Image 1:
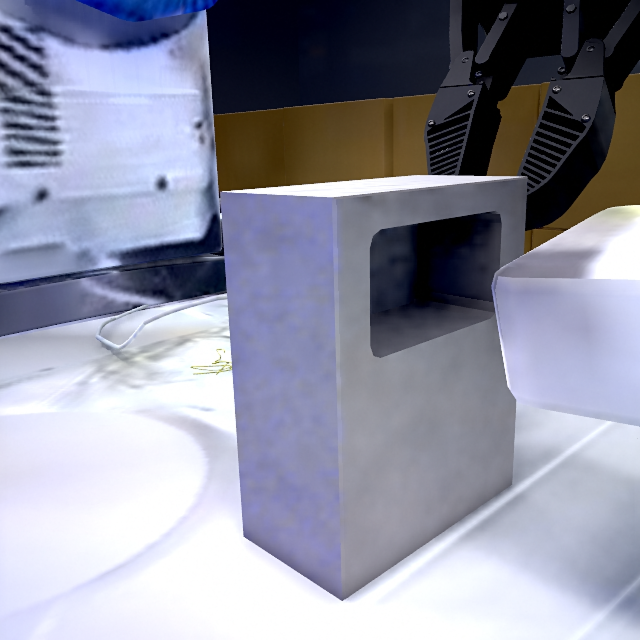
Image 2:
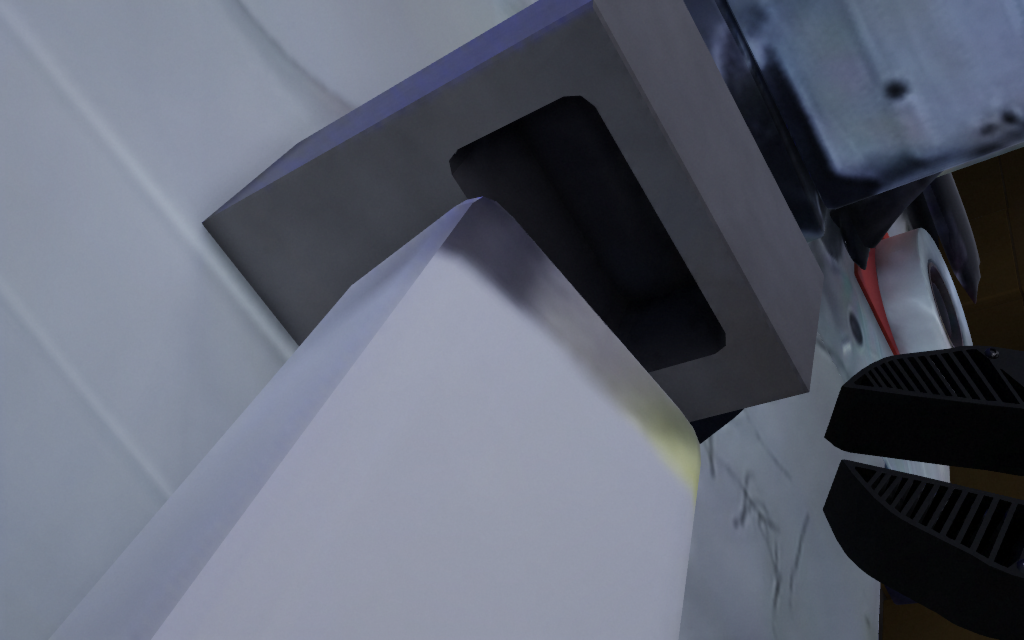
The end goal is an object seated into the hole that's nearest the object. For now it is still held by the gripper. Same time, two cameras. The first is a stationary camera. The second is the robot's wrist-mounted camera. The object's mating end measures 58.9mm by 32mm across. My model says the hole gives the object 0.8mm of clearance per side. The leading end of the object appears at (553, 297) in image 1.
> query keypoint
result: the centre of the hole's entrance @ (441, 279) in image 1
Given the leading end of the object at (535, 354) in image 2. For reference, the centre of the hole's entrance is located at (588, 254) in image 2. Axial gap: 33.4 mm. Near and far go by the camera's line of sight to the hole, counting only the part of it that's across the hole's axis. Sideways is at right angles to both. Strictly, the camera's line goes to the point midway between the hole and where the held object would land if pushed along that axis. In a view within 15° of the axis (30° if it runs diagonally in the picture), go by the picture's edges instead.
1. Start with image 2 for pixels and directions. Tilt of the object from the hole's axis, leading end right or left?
left
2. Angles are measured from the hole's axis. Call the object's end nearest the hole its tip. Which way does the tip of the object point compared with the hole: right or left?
Left
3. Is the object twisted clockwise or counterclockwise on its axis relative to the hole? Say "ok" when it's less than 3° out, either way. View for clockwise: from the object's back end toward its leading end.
counterclockwise
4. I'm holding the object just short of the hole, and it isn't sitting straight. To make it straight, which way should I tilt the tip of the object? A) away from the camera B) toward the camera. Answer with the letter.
B
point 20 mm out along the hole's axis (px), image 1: (505, 288)
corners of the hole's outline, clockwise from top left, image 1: (369, 231), (502, 209), (497, 316), (370, 361)
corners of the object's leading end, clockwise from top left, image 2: (372, 285), (496, 190), (699, 425), (566, 492)
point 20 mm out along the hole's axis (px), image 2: (559, 310)
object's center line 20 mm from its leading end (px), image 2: (505, 424)
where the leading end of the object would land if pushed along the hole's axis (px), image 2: (586, 254)
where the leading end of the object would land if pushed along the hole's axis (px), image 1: (441, 280)
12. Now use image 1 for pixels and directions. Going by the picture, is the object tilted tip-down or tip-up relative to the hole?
tip-down
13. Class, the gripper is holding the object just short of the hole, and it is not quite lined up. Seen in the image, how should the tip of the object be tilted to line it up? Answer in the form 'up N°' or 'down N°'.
up 6°
